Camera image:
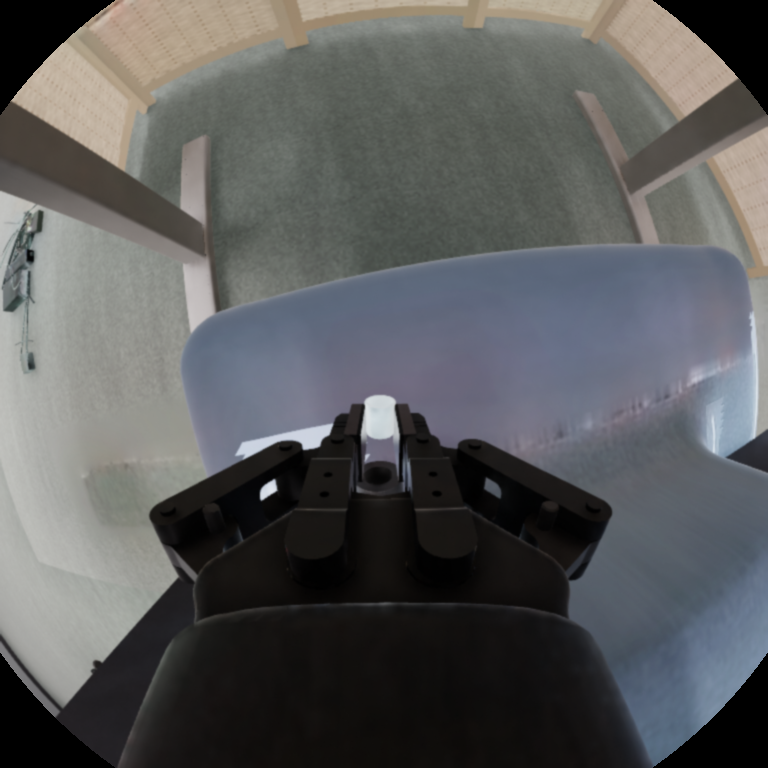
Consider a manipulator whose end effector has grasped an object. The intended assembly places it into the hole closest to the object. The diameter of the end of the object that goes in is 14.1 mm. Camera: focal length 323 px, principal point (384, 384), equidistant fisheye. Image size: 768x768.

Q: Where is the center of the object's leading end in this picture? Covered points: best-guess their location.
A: (380, 432)
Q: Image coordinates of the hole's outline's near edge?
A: (378, 484)
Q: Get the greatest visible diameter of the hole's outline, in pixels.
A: 29 px
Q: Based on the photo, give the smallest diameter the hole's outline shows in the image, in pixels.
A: 18 px
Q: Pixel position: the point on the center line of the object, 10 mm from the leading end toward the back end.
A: (380, 415)
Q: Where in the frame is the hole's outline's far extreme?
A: (377, 466)
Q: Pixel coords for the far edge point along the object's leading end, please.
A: (379, 426)
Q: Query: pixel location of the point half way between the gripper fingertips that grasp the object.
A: (380, 427)
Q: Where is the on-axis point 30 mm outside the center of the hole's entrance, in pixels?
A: (373, 426)
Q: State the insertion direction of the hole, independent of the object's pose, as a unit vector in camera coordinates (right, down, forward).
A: [0.06, 0.92, 0.39]
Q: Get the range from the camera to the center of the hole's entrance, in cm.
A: 17.2 cm
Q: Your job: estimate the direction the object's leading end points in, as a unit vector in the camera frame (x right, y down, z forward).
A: [0.00, 0.93, 0.37]
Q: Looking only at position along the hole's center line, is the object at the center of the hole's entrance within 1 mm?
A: No
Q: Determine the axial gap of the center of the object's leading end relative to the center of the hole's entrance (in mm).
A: 24.2 mm
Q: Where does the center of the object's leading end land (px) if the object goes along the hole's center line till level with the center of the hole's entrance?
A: (383, 471)
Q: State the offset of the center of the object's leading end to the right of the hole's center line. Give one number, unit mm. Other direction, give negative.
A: 3.1
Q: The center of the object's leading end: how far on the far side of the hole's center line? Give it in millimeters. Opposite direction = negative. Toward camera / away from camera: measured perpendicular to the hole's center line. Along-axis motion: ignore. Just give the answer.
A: 3.4
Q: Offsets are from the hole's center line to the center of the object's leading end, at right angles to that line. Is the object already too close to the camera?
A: No
